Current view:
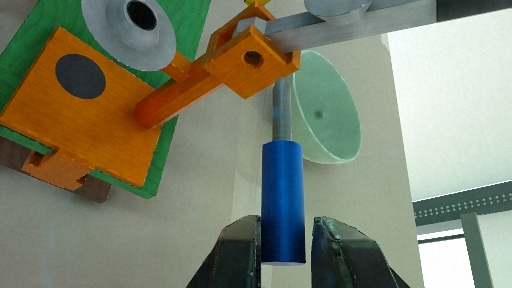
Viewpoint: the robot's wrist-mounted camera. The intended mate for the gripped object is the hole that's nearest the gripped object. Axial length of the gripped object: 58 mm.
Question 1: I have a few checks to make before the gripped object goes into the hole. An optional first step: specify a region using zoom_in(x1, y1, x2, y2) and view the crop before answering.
zoom_in(200, 0, 380, 180)
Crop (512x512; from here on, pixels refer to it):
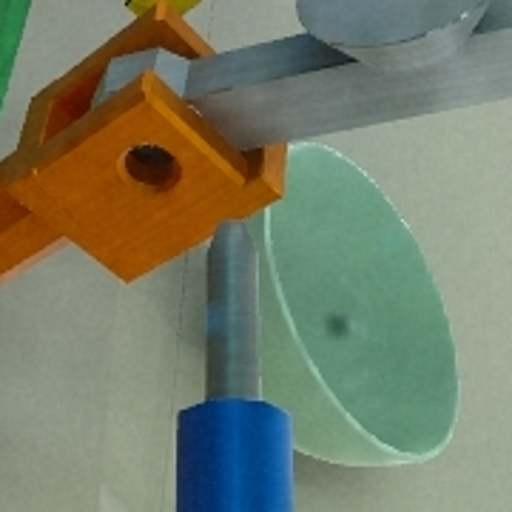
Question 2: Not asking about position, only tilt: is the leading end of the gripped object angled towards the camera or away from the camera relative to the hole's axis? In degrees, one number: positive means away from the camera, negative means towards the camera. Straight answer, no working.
-10
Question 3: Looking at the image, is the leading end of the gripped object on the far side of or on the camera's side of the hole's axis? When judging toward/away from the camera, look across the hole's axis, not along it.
Camera's side
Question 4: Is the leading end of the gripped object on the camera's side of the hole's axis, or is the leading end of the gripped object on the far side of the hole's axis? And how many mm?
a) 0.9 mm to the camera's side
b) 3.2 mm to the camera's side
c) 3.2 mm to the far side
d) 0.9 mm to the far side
b
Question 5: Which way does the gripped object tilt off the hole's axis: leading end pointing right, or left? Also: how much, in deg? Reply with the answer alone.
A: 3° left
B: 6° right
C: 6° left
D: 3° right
C
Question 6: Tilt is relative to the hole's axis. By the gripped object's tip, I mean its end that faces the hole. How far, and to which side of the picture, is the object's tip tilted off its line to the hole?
6° to the left
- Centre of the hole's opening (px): (149, 168)
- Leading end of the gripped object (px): (231, 226)
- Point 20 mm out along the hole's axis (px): (127, 292)
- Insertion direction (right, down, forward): [0.12, -0.84, 0.54]
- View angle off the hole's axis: 45°
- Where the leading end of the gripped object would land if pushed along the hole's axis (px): (239, 162)
